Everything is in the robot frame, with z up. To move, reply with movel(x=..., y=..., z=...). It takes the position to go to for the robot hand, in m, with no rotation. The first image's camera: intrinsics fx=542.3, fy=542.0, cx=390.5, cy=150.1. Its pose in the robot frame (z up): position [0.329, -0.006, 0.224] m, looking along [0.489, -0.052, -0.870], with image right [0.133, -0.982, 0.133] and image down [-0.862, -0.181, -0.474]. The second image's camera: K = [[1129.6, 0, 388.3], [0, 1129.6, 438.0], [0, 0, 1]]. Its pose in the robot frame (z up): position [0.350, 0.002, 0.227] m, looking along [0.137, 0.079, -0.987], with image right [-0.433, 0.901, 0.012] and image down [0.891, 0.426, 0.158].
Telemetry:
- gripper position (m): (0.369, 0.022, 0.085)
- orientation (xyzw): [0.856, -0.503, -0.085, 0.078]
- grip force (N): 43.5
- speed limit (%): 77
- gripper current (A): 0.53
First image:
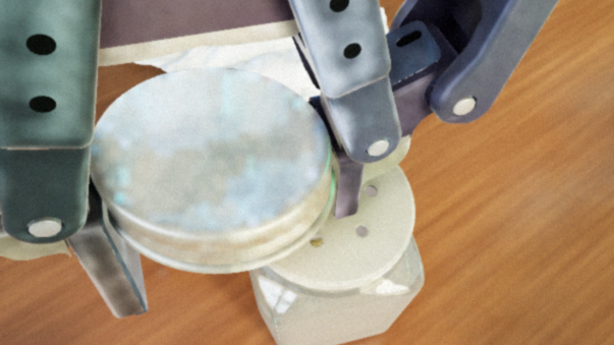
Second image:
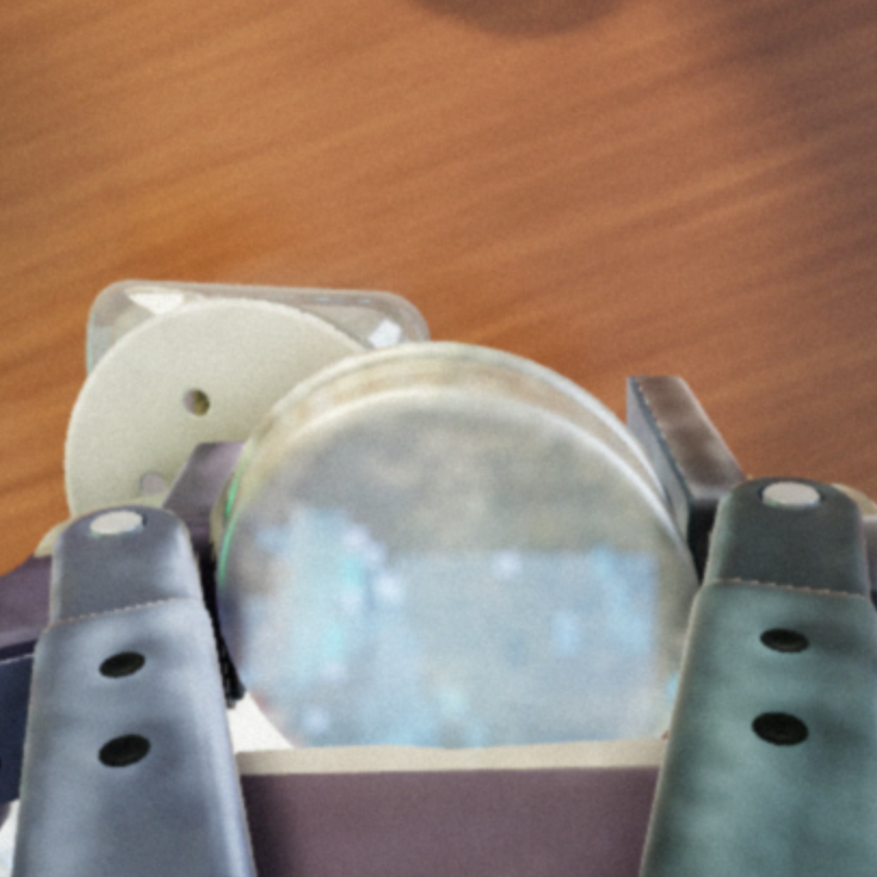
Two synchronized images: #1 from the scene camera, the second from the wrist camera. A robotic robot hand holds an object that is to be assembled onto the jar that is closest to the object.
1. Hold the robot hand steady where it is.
movel(x=0.369, y=0.022, z=0.085)
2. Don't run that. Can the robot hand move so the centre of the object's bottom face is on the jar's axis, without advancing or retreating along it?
movel(x=0.374, y=0.001, z=0.085)
